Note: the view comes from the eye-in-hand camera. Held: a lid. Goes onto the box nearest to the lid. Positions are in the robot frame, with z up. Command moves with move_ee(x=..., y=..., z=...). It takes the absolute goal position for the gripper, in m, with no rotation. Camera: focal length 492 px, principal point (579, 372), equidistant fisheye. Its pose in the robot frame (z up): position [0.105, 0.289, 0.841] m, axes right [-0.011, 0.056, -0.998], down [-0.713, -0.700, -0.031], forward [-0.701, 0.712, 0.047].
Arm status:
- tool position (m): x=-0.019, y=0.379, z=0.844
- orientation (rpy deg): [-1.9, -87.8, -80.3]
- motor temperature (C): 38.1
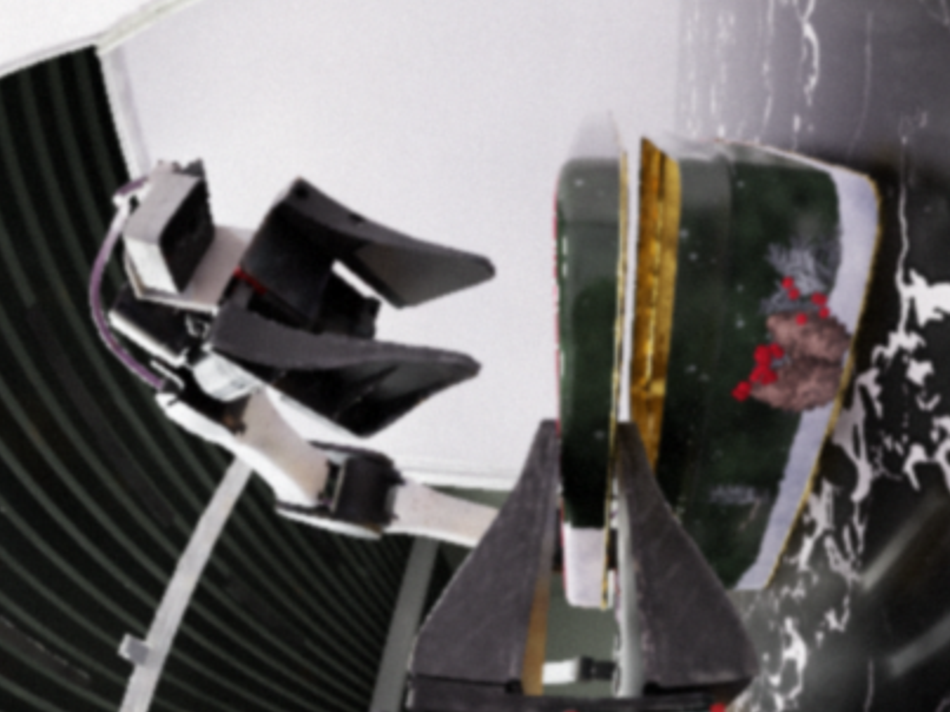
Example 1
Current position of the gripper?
x=-0.019, y=0.379, z=0.844
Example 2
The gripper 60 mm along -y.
move_ee(x=-0.019, y=0.319, z=0.844)
